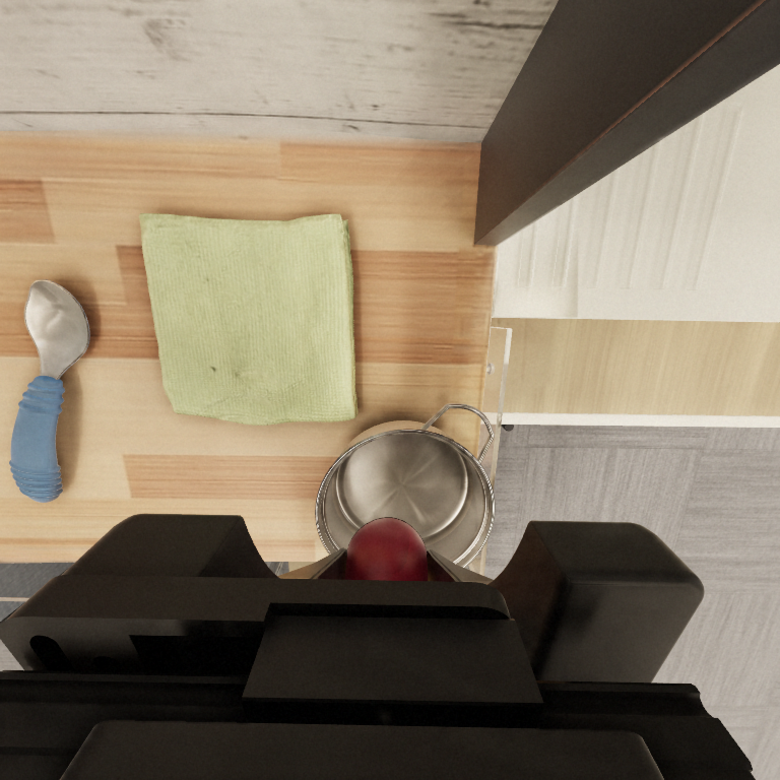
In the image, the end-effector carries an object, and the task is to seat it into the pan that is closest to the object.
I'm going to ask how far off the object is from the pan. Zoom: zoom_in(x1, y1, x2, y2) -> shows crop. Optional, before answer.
zoom_in(240, 350, 560, 670)
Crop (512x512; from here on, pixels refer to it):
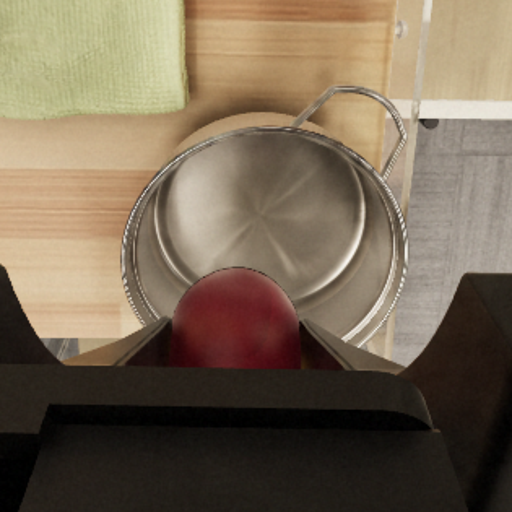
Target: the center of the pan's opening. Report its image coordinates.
(265,264)
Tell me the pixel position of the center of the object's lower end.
(234,331)
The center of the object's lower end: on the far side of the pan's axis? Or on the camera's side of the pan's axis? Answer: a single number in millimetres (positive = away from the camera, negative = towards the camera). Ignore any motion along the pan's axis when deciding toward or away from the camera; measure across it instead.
16.1
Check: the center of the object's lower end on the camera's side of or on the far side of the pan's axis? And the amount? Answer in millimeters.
16.1 mm to the far side
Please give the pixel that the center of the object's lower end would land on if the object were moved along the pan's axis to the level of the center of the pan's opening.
(234,306)
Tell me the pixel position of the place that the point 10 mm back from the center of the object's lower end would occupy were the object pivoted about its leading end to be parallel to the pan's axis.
(234,357)
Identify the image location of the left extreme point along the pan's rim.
(124,270)
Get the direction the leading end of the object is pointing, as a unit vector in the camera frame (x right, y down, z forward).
[0.00, -0.01, 1.00]
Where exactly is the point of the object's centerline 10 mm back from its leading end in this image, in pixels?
(234,350)
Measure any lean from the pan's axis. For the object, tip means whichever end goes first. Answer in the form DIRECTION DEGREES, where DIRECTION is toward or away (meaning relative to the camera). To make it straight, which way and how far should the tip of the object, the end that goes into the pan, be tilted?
toward 13.2
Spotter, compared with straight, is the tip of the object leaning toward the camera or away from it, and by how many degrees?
Away from the camera, 13.2°
